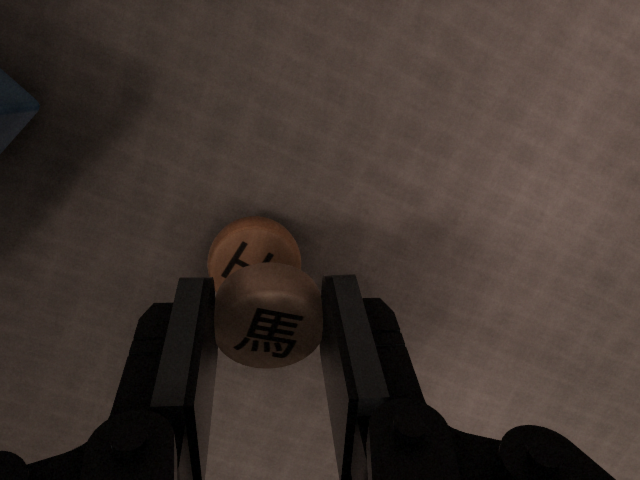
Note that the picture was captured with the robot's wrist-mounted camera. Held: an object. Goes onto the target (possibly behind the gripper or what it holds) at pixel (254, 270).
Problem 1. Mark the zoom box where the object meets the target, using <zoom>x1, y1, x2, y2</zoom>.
<zoom>190, 170, 440, 420</zoom>
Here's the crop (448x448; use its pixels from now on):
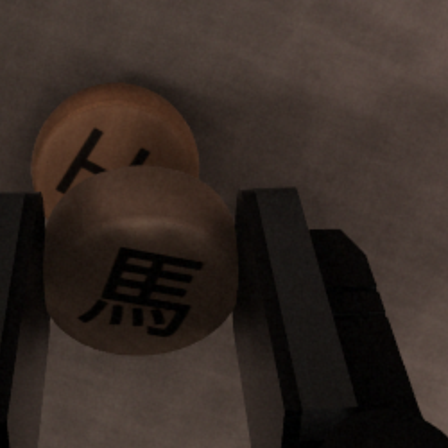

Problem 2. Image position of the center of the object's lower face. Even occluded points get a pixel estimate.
(140, 234)

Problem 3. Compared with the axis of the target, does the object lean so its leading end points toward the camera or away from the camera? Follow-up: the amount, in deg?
Toward, 18°

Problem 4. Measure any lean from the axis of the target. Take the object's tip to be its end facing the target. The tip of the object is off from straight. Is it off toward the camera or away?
toward

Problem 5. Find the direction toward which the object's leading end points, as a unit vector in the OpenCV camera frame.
[-0.09, -0.61, 0.79]

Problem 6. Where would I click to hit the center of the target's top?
(116, 180)

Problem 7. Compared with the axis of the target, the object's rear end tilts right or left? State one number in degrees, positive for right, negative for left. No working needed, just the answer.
-1

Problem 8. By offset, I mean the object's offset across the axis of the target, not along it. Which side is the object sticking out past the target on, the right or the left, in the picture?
right

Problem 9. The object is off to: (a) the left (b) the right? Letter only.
b

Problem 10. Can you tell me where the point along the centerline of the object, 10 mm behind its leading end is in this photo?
(141, 291)

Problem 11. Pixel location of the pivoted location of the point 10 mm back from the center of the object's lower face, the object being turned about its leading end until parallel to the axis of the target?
(143, 270)

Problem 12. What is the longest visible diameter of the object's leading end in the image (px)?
189 px

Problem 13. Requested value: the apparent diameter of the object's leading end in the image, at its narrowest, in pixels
137 px

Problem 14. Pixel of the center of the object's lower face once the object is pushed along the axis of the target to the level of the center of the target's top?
(137, 176)
